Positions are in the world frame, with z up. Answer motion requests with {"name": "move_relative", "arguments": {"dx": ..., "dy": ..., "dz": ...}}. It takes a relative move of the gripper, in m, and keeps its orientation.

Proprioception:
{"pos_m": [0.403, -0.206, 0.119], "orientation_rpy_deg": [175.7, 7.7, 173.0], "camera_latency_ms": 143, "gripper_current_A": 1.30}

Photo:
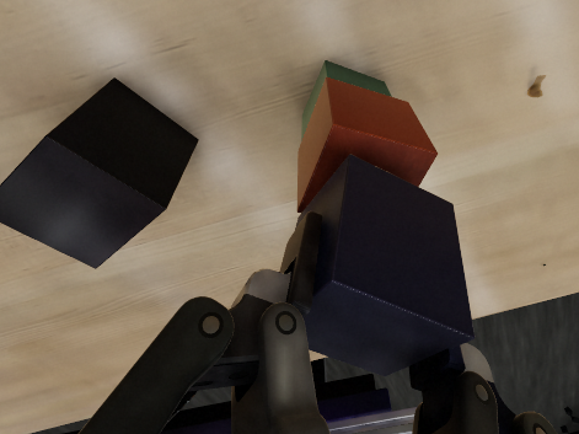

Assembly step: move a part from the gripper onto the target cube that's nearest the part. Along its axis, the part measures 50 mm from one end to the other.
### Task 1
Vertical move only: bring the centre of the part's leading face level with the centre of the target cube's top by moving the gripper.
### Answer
{"name": "move_relative", "arguments": {"dx": 0.000, "dy": 0.000, "dz": -0.009}}
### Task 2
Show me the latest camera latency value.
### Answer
143 ms
